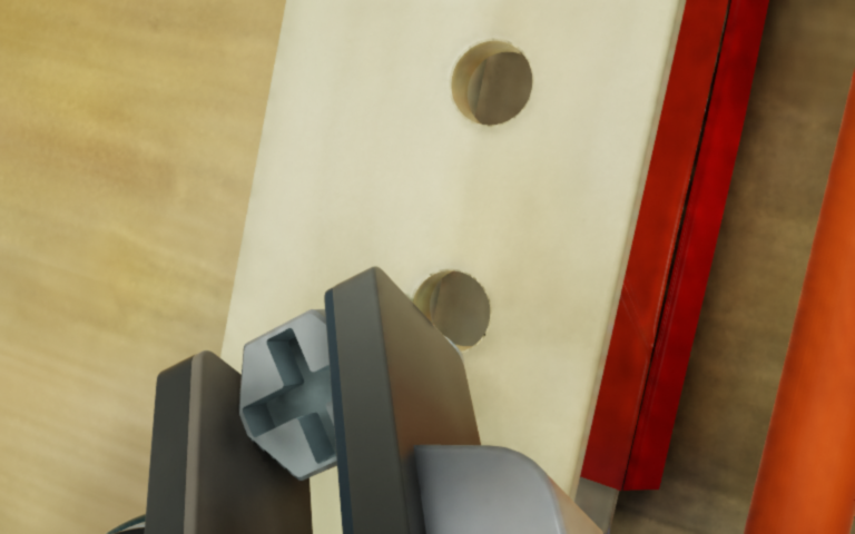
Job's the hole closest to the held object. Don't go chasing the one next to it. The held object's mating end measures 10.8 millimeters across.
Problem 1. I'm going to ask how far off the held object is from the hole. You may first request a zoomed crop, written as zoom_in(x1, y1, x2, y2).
zoom_in(360, 240, 620, 500)
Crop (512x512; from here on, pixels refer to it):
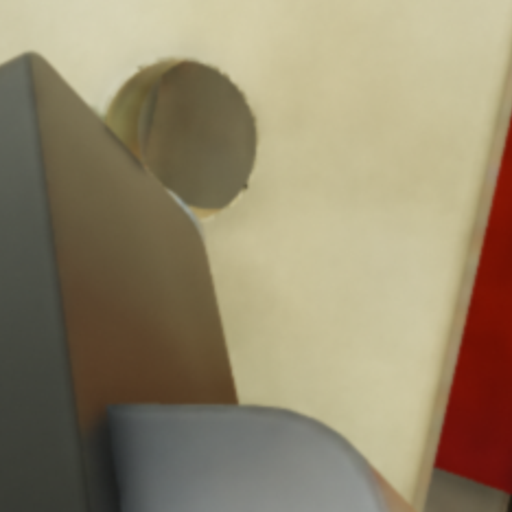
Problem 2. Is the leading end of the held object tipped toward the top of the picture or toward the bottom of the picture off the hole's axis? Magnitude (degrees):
3° down
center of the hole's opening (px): (177, 141)
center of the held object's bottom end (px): (167, 241)
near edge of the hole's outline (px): (252, 116)
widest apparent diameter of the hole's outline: 163 px
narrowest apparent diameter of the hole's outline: 153 px
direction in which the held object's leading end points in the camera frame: [0.33, 0.03, 0.94]
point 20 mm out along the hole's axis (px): (101, 159)
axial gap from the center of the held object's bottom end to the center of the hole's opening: 8 mm
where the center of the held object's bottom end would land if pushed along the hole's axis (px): (193, 231)
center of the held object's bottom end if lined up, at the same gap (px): (150, 147)
